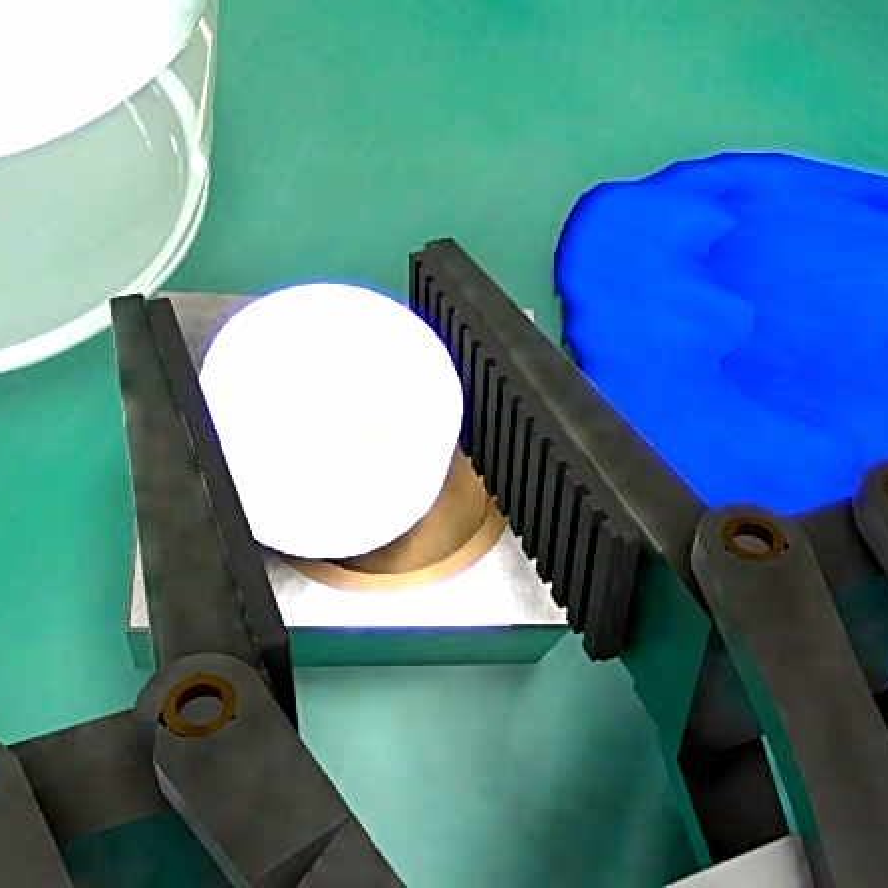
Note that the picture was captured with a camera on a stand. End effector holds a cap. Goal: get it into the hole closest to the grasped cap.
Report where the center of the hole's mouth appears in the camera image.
[380, 457]
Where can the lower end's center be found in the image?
[324, 443]
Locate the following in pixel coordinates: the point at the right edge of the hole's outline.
[498, 484]
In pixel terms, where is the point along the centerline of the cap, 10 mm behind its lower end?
[330, 411]
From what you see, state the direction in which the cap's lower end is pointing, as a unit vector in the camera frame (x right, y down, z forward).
[-0.18, 0.49, 0.85]
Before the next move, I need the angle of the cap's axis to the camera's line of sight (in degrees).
27
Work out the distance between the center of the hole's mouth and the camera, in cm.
16.3 cm
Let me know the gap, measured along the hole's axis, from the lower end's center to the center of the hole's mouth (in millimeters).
5.7
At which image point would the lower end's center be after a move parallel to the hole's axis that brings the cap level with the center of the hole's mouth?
[321, 460]
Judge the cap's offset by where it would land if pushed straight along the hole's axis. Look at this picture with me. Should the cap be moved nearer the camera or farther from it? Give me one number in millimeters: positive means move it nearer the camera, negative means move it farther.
-2.6 mm
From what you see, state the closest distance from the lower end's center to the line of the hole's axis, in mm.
8.8
